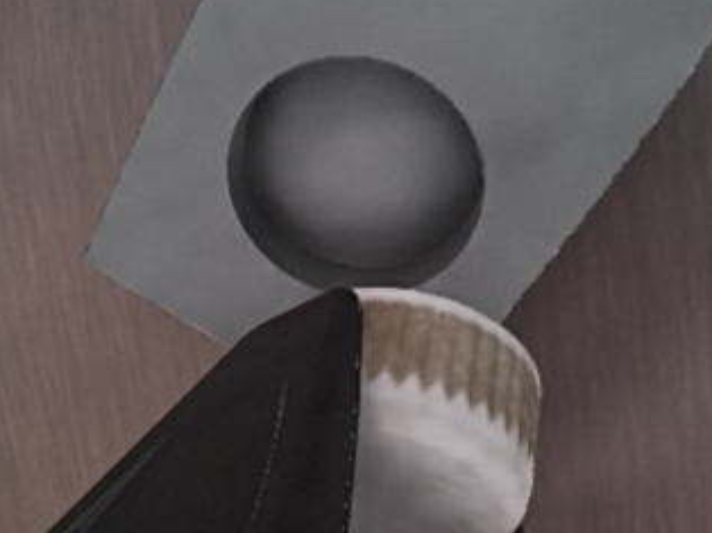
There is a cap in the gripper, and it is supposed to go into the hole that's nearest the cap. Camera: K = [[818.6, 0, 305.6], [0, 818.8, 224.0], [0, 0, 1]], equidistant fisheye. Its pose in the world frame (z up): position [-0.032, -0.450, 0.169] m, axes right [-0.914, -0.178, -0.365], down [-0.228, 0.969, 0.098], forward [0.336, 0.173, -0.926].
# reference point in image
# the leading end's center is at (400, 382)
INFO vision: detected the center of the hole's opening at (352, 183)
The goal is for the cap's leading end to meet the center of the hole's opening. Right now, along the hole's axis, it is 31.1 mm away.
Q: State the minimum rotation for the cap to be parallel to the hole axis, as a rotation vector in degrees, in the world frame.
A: [17, 0, 3]
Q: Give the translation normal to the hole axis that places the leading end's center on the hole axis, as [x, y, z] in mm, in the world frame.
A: [10.9, -7.4, 4.7]
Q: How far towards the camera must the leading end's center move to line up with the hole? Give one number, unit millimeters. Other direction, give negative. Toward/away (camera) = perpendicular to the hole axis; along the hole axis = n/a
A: 7
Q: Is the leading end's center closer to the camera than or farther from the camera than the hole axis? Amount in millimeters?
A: Farther, 7 mm
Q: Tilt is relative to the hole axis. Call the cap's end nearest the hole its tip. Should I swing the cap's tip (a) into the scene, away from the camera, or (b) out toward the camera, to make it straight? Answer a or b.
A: a
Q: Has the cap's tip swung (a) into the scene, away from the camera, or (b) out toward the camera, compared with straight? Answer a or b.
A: b
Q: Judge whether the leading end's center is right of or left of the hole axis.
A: Right
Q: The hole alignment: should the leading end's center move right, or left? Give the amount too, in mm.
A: Left, 12 mm
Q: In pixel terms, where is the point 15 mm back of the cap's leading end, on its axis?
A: (375, 503)
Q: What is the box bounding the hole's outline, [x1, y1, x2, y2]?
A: [226, 55, 484, 296]
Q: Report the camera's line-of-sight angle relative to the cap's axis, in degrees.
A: 54°
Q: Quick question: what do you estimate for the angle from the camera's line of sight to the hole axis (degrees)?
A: 25°
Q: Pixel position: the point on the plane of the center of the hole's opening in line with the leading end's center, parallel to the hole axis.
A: (425, 250)
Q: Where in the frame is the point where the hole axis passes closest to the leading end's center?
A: (304, 300)
